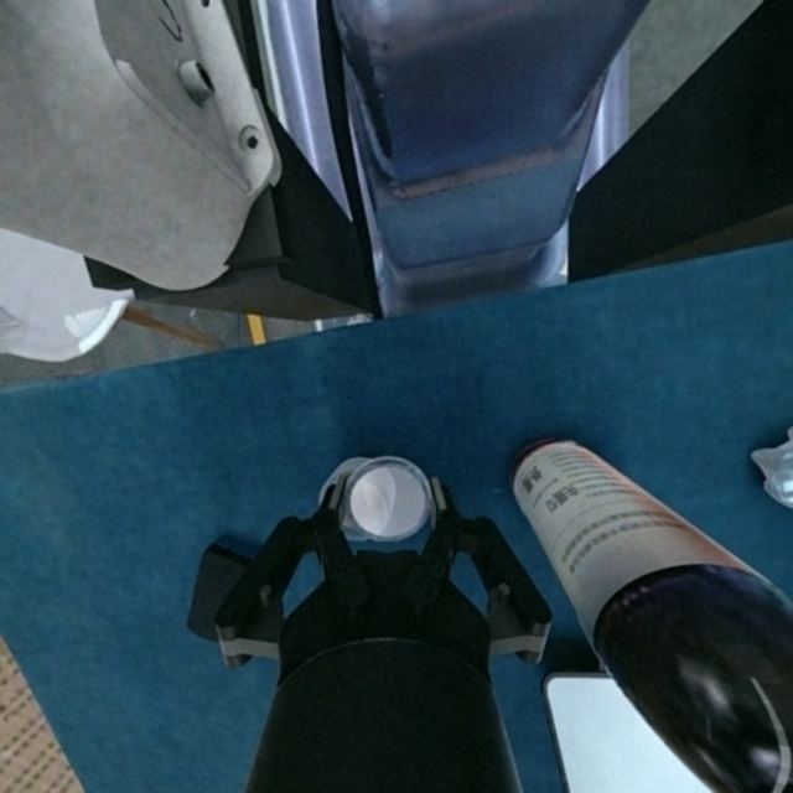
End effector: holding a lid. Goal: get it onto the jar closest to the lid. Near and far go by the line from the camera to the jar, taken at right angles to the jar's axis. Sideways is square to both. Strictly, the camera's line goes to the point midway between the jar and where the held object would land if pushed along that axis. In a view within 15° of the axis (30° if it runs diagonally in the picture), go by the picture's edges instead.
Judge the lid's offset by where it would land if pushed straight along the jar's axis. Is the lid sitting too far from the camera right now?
No
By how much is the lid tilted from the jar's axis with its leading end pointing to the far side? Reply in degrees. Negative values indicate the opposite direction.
7.0
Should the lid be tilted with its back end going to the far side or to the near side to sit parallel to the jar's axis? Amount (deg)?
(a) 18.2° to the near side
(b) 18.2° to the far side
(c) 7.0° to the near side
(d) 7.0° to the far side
d
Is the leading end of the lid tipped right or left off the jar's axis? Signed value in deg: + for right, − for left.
-7.4
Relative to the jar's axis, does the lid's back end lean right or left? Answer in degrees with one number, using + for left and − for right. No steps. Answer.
-7.4
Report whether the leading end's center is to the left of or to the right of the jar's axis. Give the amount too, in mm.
right, 21.0 mm
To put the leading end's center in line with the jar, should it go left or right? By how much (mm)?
left, 21.0 mm
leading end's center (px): x=387, y=497
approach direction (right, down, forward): [0.14, -0.21, 0.97]
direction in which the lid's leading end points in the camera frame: [-0.03, -0.14, 0.99]
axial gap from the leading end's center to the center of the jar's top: 9.7 mm
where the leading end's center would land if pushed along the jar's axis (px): x=390, y=489
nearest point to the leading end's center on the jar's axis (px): x=348, y=518
